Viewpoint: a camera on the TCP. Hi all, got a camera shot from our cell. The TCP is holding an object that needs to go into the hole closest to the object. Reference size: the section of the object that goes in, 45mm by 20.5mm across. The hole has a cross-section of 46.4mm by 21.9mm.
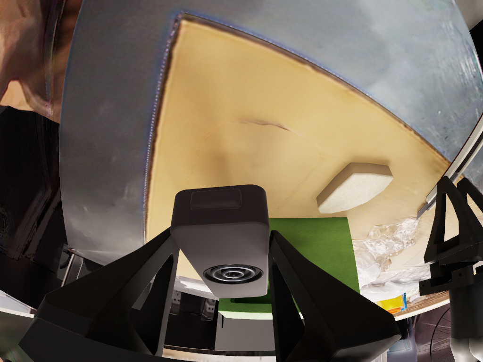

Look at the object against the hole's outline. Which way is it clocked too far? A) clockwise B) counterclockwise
B

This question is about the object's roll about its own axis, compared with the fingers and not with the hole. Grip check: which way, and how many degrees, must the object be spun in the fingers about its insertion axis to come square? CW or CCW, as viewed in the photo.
CW 3°

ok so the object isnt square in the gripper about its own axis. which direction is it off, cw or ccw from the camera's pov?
ccw

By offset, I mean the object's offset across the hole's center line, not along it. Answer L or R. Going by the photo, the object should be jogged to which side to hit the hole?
R

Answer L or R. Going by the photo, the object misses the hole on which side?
L

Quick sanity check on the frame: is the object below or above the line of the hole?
Above

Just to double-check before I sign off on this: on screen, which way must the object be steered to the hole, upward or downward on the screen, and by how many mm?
Downward, 3.9 mm

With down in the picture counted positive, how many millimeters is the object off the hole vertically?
-3.9 mm
